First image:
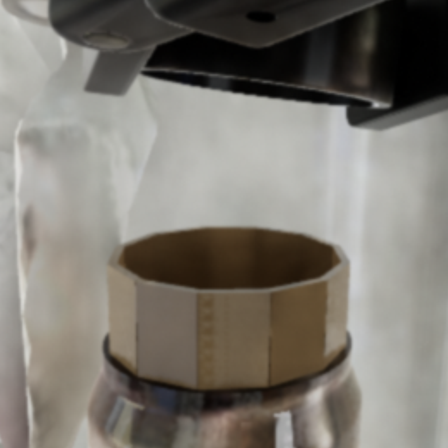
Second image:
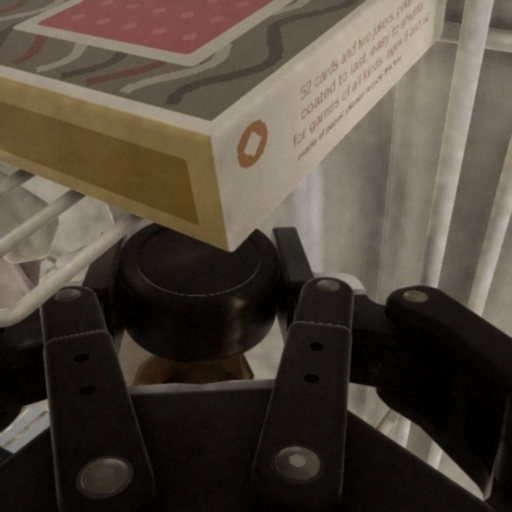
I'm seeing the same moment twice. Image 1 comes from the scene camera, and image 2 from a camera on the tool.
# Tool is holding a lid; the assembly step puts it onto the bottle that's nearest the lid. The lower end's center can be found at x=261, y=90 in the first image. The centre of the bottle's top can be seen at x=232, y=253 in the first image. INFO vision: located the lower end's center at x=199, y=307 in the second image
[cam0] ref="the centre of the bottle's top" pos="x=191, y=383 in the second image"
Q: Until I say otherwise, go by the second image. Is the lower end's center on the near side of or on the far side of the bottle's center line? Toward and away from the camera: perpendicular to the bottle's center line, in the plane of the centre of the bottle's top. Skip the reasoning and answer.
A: far side

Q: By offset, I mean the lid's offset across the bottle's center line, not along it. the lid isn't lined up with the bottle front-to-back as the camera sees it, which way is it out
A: back, away from the camera

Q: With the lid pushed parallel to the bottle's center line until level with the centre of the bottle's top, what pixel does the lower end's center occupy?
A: x=211, y=362

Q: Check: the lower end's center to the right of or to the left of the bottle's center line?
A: right

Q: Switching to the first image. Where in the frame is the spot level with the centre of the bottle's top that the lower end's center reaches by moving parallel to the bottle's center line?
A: x=257, y=239

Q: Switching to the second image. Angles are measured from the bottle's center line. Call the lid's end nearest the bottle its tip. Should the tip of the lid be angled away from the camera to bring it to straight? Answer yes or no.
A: yes

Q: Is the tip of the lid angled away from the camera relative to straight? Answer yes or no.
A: no

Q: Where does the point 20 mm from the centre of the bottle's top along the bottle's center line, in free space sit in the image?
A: x=181, y=342

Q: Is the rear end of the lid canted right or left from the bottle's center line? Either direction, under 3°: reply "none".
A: right

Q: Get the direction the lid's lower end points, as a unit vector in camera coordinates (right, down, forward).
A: [-0.04, 0.81, 0.58]

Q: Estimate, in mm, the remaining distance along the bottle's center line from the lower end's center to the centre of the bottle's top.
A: 26.1 mm

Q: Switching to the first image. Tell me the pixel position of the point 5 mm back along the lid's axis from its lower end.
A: x=264, y=60

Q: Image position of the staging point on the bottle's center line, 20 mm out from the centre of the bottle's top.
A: x=234, y=131

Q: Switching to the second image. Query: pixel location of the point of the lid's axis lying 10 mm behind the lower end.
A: x=199, y=280
